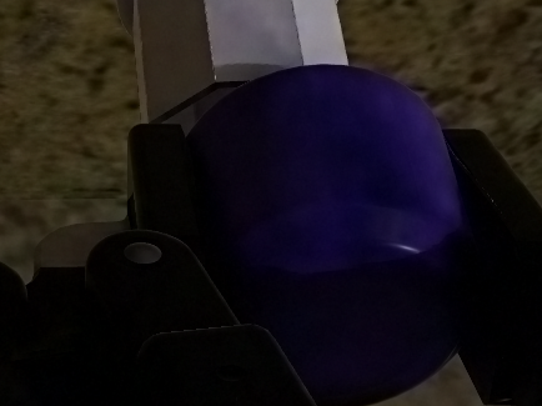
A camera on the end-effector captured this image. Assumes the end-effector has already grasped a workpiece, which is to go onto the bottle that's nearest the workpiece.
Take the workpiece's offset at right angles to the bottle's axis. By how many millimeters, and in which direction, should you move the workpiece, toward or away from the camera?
3 mm away from the camera
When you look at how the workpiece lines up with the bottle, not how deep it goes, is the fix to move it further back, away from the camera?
Yes
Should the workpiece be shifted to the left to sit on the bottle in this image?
Yes
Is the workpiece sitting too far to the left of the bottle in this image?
No
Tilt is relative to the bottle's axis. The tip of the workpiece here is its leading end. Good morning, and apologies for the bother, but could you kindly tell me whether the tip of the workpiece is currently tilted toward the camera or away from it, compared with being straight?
Away
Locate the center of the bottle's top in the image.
(249, 143)
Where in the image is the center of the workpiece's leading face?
(306, 163)
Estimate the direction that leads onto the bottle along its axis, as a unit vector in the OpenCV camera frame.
[-0.03, -0.85, 0.52]
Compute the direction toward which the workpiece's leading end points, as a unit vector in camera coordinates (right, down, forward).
[0.01, -0.71, 0.71]
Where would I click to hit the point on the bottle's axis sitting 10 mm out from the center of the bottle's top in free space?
(257, 202)
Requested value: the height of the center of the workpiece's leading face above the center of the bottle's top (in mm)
7 mm
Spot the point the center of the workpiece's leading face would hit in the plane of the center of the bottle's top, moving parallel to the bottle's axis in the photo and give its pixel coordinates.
(299, 123)
